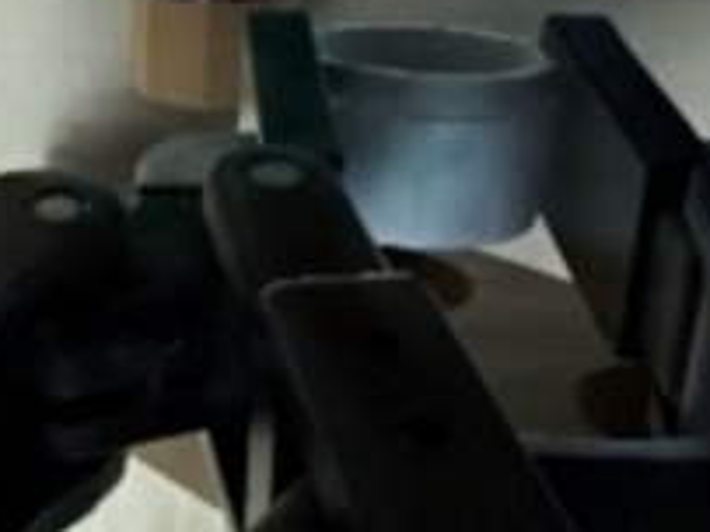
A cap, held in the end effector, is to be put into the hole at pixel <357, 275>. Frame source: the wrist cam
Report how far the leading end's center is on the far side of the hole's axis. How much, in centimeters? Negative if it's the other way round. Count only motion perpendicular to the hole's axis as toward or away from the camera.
-1.92
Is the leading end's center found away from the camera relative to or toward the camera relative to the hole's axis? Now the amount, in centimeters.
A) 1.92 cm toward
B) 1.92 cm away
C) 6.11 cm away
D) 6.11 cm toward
A
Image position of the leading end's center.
(411, 214)
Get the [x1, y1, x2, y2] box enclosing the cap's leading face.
[291, 179, 536, 255]
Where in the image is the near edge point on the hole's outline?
(352, 315)
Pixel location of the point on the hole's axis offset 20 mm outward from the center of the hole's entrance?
(367, 126)
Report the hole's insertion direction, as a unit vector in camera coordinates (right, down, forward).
[-0.03, 0.98, 0.17]
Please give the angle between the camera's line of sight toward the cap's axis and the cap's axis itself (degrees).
72
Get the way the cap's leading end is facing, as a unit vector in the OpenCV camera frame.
[-0.02, 0.98, 0.19]
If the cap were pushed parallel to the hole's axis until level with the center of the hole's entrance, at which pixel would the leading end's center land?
(402, 333)
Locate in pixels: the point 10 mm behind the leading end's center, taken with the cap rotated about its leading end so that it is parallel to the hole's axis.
(417, 130)
